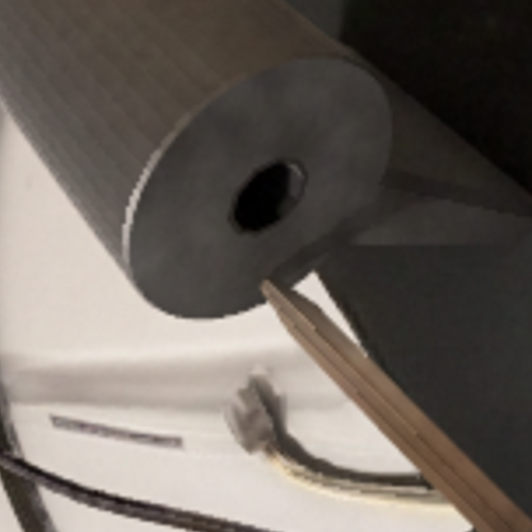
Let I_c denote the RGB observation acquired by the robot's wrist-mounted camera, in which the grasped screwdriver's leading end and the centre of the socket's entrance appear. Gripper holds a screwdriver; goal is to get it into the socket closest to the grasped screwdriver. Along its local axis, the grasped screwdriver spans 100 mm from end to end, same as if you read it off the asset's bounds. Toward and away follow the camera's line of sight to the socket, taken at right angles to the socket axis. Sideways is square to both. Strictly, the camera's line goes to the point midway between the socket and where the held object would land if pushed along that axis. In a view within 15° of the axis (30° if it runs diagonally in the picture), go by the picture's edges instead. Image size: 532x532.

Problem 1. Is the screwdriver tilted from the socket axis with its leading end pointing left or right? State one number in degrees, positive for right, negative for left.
-1
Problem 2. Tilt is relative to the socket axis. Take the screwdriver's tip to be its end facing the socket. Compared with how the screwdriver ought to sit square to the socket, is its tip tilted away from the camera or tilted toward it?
Toward it
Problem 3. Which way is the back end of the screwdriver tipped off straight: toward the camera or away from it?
The back end is tipped away from the camera.
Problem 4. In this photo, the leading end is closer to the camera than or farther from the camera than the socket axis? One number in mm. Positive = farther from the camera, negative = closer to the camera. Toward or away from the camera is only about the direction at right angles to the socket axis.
9.4
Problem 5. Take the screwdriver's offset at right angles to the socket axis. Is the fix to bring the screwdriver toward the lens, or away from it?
Toward the lens, 9.4 mm.
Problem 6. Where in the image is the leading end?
(265, 280)
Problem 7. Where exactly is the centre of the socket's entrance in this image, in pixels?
(268, 197)
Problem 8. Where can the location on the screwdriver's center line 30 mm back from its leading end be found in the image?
(475, 494)
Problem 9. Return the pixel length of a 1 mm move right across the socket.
10.8
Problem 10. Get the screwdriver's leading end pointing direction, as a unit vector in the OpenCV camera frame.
[-0.68, -0.59, 0.44]
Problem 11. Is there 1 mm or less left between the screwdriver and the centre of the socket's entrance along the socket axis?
yes
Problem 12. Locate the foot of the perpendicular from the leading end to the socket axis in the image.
(269, 198)
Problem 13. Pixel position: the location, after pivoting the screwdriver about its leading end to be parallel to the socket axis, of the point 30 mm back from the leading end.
(466, 491)
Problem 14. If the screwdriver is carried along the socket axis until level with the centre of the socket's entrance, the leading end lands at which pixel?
(264, 279)
